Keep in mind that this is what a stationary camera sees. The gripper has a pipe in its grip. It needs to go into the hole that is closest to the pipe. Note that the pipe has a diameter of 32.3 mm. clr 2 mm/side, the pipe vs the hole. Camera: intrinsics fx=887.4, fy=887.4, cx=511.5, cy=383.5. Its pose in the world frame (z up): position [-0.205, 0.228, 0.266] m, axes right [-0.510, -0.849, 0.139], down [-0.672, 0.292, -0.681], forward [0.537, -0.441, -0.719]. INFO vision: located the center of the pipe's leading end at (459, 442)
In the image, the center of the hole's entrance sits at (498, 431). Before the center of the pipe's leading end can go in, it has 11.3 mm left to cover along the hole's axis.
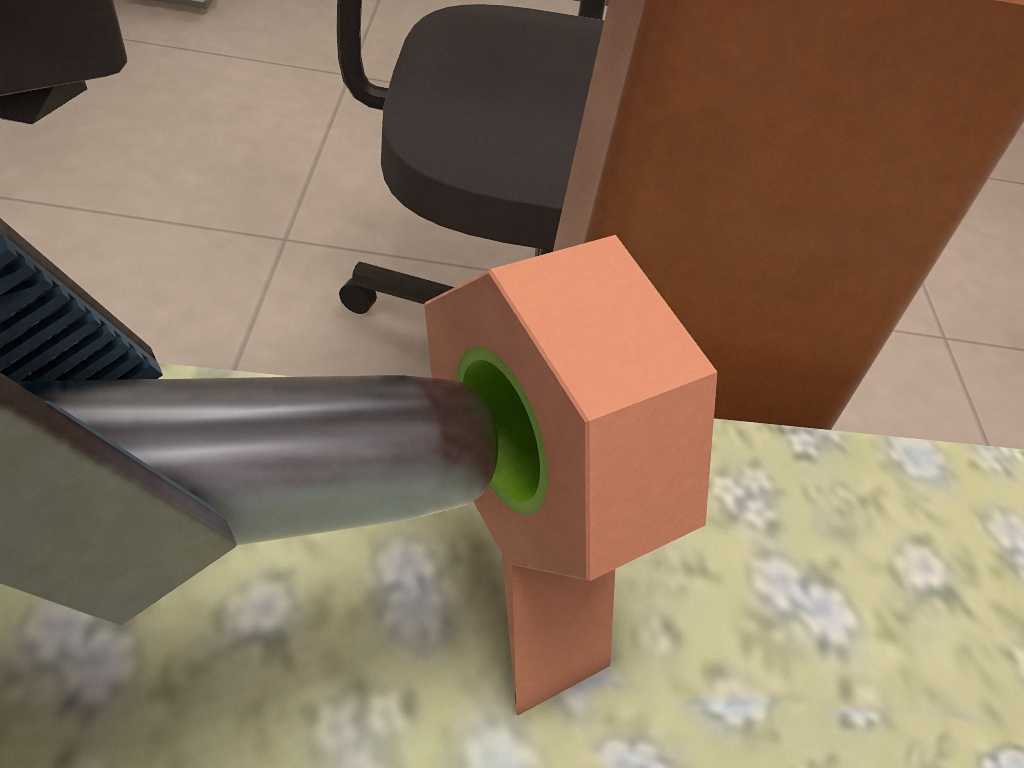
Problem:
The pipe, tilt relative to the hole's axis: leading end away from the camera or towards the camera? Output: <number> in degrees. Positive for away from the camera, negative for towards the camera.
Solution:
17

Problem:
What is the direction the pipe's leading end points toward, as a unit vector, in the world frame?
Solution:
[-0.01, -0.93, -0.36]

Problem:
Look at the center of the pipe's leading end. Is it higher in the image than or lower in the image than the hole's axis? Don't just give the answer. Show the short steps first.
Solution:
Leading end at (459, 442), hole at (498, 431)
Gap along the axis ≈ 11.3 mm
Pushed straight in, it lands at (500, 427)
Its miss has a component of 3.2 px up in the image
Scale that way ≈ 4.13 px/mm
Offset = 3.2 / 4.13 = 0.8 mm
Final answer: Higher

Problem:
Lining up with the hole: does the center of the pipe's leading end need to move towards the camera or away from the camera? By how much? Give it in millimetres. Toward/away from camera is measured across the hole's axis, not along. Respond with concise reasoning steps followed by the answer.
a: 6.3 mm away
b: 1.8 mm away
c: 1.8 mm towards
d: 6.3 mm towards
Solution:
Leading end at (459, 442), hole at (498, 431)
Gap along the axis ≈ 11.3 mm
Pushed straight in, it lands at (500, 427)
Its miss has a component of 3.0 px towards the camera
Scale that way ≈ 1.71 px/mm
Offset = 3.0 / 1.71 = 1.8 mm
Final answer: b

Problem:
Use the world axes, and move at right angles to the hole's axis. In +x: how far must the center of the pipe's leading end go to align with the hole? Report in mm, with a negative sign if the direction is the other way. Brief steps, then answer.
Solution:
Move down in the image ≈ 0.8 mm, along [-0.83, 0.00, -0.56]
Move away from the camera ≈ 1.7 mm, along [0.56, 0.00, -0.83]
x: 0.8 × -0.83 + 1.7 × 0.56 = 0.3 mm
Final answer: 0.3

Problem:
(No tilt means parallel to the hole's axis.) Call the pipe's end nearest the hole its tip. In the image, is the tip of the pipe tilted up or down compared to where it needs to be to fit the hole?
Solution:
down

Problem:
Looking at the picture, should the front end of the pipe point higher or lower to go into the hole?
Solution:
higher
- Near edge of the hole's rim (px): (530, 420)
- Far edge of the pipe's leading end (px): (423, 451)
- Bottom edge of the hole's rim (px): (524, 502)
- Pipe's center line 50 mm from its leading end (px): (261, 458)
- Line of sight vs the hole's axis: 66 degrees
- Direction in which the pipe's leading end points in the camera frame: [0.75, -0.02, 0.67]
